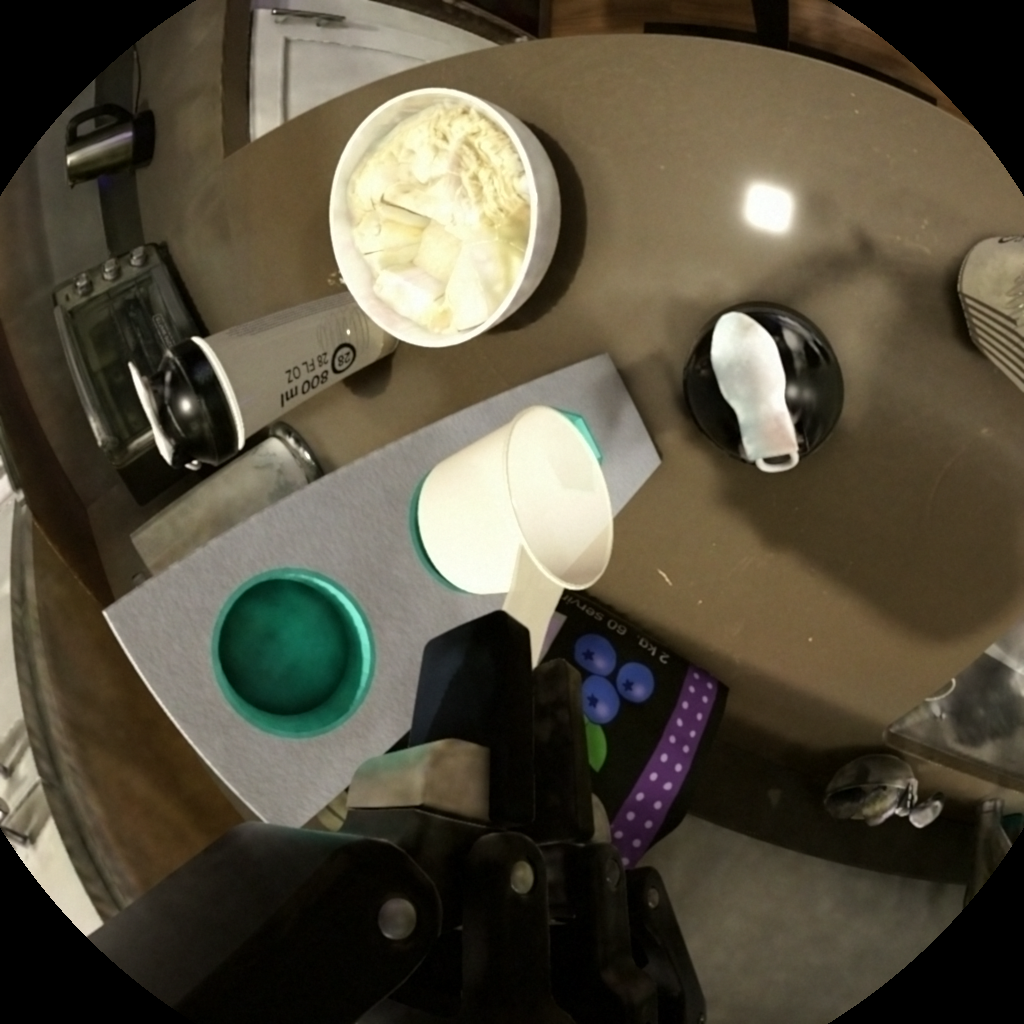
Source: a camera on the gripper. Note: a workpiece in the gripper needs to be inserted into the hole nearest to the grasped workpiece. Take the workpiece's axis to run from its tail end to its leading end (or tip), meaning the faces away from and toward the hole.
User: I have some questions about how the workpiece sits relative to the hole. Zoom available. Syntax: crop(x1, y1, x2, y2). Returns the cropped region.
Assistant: crop(310, 360, 650, 700)
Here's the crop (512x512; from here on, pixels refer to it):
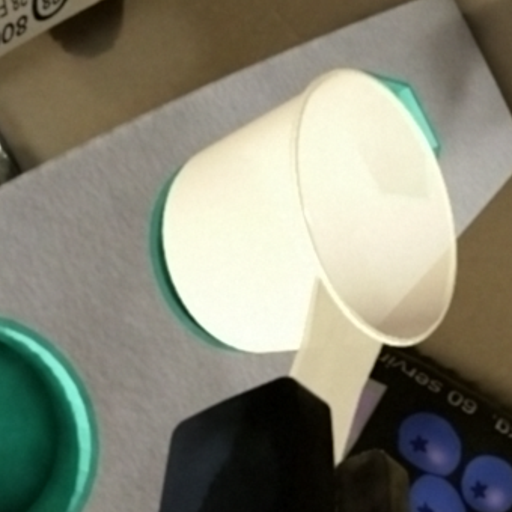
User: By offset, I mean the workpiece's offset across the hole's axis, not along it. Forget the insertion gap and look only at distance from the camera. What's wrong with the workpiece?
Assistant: Too close to the camera.
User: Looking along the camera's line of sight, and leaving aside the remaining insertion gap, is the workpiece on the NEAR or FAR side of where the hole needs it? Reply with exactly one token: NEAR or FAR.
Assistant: NEAR
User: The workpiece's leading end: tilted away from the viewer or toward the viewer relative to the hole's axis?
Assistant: Toward
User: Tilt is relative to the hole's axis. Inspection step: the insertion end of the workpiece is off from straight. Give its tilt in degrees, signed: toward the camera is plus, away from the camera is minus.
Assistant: 9°
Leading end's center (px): [243, 247]
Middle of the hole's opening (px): [241, 249]
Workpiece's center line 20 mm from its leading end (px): [316, 225]
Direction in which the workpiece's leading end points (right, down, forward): [-0.75, 0.23, 0.62]
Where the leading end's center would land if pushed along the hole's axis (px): [197, 262]
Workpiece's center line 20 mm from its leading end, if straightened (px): [305, 228]
